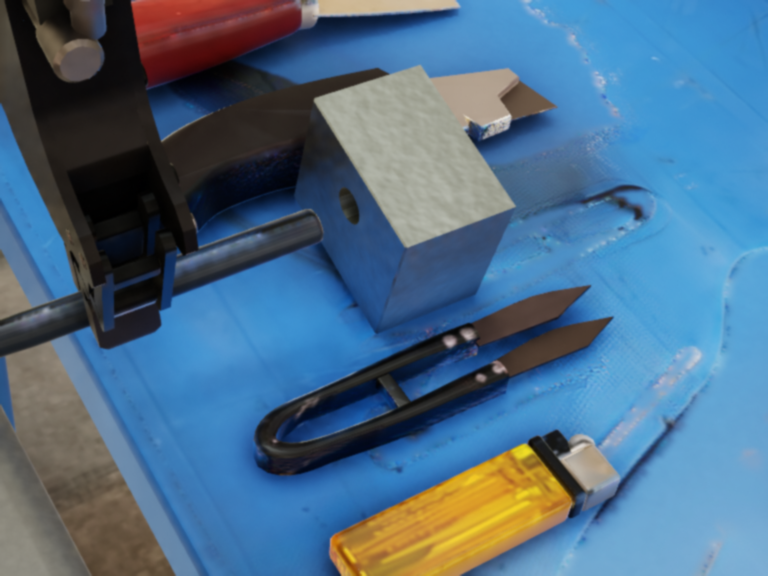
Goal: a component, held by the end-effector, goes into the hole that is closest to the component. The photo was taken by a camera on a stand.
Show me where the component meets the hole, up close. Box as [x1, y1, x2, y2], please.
[130, 90, 410, 370]
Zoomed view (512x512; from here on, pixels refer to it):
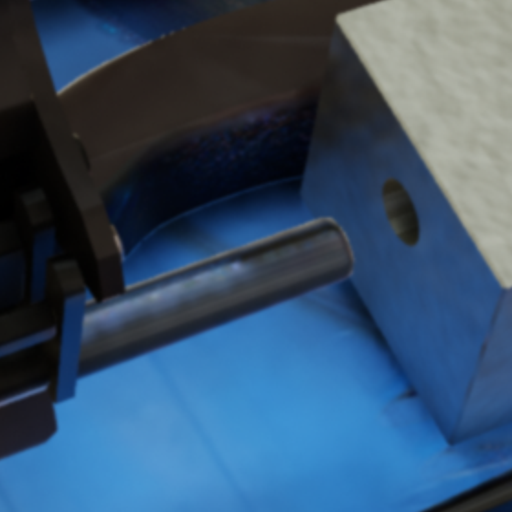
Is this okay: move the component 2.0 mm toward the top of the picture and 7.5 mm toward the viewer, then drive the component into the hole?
Not yet. That move goes the wrong way. Tilt the component's tail end 7.4 degrees toward the viewer, pivoting on its leading end. Move the component 2.0 mm toward the top of the picture and 7.5 mm away from the viewer. Then push it straight in.
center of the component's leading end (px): (344, 245)
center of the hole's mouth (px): (400, 212)
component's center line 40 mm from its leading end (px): (107, 331)
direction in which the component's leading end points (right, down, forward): [0.90, -0.34, 0.26]
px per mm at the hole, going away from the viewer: 2.3
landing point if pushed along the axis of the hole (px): (421, 218)
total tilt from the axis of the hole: 7.4 degrees
